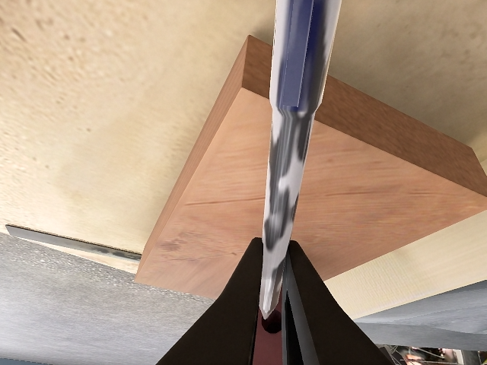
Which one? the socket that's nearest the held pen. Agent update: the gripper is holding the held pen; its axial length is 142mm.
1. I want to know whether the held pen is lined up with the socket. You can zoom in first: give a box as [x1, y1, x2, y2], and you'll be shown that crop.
[220, 265, 320, 365]
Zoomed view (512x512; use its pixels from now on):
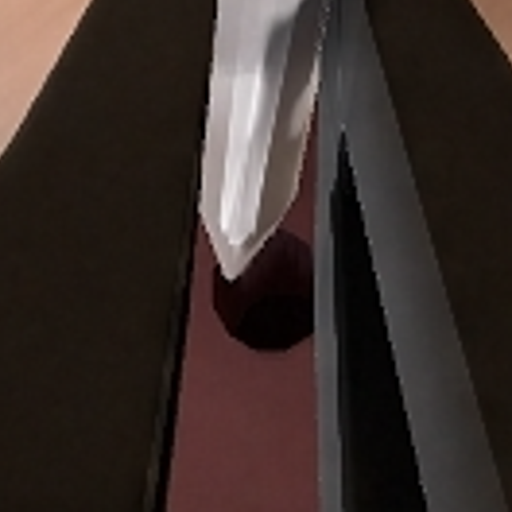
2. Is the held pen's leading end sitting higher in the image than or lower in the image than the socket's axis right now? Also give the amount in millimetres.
Lower, 2 mm
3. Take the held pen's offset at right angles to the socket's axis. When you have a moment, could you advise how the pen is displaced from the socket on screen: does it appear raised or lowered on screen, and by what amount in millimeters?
Lowered, 2 mm
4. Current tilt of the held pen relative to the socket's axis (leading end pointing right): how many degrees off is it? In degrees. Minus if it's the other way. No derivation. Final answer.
-9
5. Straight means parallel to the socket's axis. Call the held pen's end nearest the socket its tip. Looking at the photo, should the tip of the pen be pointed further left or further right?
It should be pointed further right.
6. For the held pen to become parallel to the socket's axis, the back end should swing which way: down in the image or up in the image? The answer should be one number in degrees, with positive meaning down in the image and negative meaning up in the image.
+11
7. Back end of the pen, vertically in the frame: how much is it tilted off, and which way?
11°, up
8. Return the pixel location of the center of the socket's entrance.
[268, 288]
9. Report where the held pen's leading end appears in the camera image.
[230, 274]
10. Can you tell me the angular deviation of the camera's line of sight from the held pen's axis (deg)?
24 degrees
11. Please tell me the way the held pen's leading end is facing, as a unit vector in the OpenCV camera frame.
[-0.01, 0.75, 0.66]
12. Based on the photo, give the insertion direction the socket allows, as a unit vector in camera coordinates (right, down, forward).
[0.14, 0.61, 0.78]
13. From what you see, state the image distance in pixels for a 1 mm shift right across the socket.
11.1
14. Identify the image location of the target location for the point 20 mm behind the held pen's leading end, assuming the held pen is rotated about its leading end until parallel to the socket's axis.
[206, 204]
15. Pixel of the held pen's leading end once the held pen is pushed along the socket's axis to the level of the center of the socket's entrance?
[245, 316]
